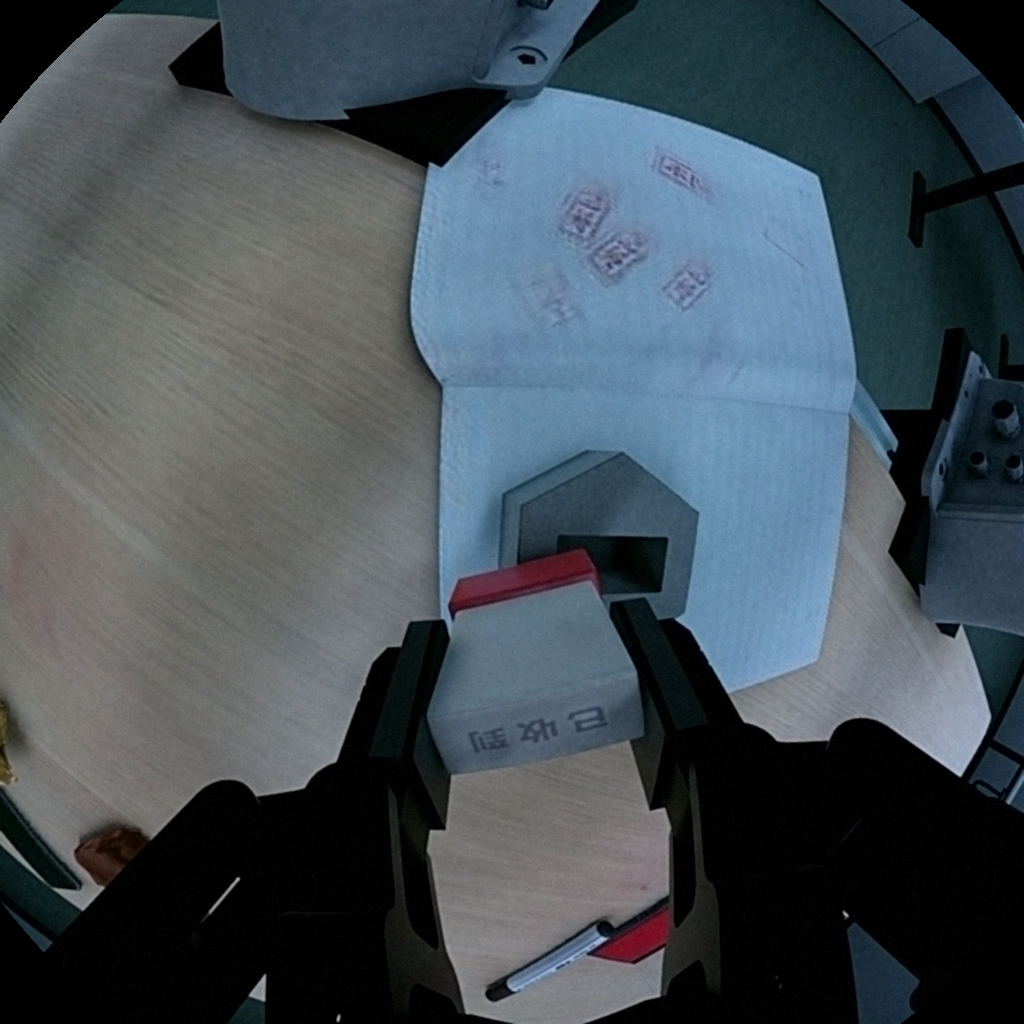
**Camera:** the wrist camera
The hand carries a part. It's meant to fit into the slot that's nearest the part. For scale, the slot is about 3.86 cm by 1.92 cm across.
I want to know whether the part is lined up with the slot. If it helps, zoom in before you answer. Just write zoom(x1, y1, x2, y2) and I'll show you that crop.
zoom(260, 410, 690, 840)
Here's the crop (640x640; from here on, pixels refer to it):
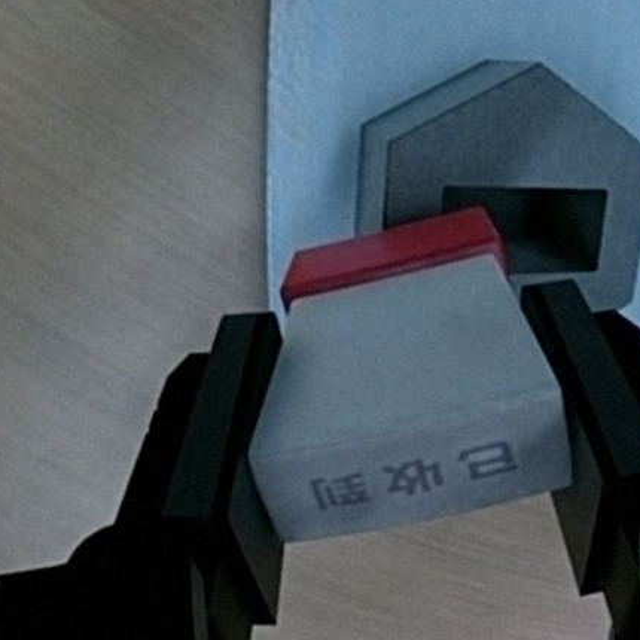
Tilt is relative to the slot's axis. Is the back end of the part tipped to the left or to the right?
left
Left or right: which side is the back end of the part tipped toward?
Left
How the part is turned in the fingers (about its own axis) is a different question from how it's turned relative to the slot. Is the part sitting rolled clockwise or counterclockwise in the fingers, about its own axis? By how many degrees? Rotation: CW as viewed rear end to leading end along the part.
Counterclockwise, 8 deg
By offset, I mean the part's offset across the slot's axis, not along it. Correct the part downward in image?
No
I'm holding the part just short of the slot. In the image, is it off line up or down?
down
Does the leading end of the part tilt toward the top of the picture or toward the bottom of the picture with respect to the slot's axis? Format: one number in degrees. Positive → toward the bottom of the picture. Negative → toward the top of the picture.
-1
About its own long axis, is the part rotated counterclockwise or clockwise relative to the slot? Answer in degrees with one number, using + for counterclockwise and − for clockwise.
18
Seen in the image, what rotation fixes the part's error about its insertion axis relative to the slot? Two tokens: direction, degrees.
clockwise 18
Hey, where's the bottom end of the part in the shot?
[398, 271]
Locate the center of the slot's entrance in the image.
[525, 231]
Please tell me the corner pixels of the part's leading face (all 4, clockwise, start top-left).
[292, 250], [481, 204], [500, 290], [318, 333]
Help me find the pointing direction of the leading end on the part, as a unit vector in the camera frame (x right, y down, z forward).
[0.01, -0.17, 0.99]
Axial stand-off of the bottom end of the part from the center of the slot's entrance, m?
0.005 m
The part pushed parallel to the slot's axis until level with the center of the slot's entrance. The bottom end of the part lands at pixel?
[392, 263]
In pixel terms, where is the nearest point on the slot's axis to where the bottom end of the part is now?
[535, 237]
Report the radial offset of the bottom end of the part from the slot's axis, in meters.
0.029 m
